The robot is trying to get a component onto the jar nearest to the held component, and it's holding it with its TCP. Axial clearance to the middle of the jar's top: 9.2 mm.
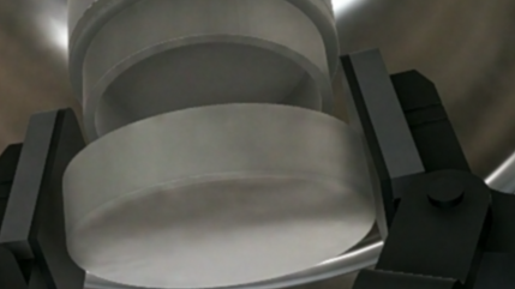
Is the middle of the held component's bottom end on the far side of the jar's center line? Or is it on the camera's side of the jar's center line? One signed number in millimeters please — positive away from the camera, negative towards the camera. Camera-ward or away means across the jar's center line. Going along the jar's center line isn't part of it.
3.0
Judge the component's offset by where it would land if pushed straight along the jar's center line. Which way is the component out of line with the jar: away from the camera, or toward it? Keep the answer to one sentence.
It is out of line away from the camera.
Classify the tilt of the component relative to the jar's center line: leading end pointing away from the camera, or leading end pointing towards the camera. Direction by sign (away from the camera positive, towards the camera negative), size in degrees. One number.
-12
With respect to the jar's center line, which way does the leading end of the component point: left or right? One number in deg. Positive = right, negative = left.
-2
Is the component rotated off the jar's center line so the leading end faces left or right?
Left
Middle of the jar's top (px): (207,118)
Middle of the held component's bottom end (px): (212,172)
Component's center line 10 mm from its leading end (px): (219,227)
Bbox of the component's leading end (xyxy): [62, 102, 364, 228]
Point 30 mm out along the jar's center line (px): (221,268)
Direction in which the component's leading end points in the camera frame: [-0.07, -0.91, 0.41]
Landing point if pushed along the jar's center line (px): (208,129)
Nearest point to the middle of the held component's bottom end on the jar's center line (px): (211,161)
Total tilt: 12°
